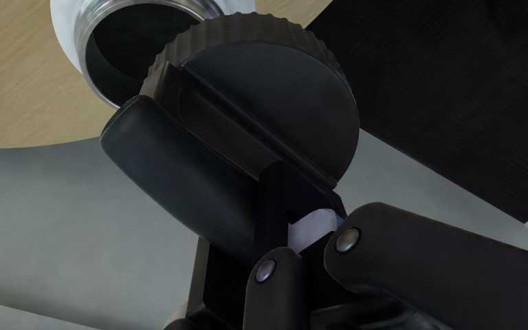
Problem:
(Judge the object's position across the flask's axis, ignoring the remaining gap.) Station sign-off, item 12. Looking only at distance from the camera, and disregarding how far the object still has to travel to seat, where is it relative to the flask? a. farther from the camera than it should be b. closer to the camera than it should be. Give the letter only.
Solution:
b
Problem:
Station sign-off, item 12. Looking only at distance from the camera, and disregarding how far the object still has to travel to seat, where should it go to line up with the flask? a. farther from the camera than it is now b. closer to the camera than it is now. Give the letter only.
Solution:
a
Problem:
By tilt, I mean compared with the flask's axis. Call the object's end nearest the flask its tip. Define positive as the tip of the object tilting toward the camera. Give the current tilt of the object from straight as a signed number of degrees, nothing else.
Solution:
-5.5
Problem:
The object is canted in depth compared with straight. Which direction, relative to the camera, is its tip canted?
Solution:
Away from the camera
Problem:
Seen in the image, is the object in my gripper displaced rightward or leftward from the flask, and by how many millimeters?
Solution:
Rightward, 32.3 mm
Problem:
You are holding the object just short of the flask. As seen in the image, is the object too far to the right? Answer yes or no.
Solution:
Yes
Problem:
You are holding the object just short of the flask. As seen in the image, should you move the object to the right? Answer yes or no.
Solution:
No
